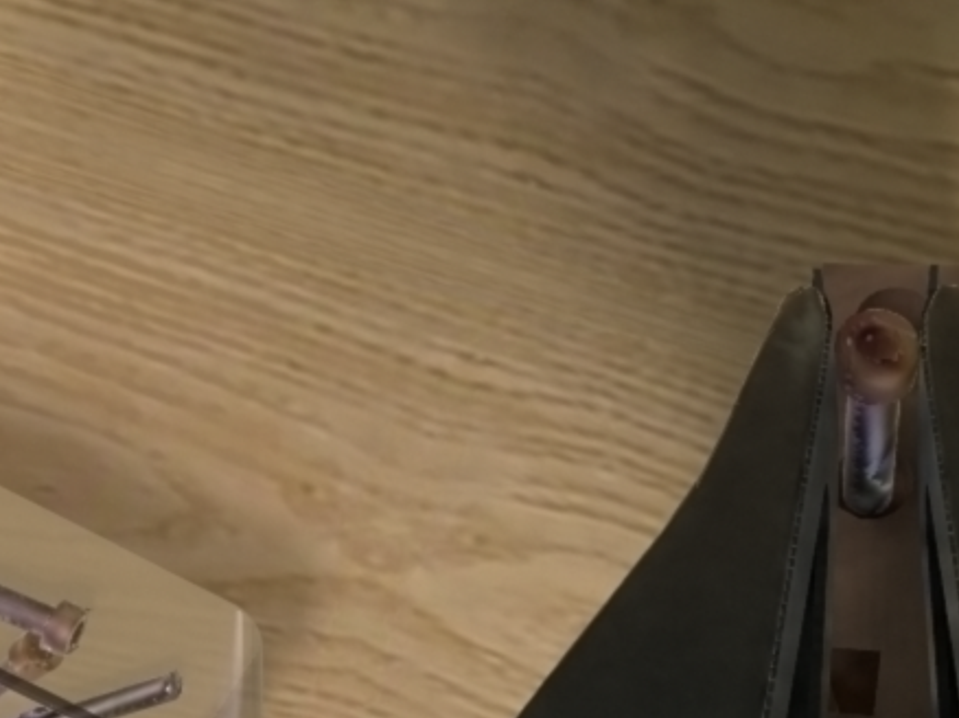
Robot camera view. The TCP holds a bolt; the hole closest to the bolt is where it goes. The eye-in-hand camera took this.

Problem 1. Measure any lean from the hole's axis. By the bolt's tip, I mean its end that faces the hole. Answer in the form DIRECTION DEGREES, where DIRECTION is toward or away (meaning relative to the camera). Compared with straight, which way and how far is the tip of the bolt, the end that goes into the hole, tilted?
away 2
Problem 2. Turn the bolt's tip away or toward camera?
toward
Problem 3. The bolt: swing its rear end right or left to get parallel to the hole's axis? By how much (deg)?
left, 9°
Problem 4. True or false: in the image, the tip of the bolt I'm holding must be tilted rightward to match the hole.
True
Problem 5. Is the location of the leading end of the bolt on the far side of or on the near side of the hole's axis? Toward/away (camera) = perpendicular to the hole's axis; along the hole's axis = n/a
near side
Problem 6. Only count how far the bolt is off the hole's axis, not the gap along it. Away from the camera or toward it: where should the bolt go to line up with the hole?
Away from it
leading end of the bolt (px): [867, 495]
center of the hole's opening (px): [871, 481]
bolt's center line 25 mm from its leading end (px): [874, 362]
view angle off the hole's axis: 33°
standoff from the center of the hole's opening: 2.3 mm
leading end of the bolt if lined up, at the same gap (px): [868, 470]
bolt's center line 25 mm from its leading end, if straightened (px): [834, 362]
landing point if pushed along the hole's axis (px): [870, 506]
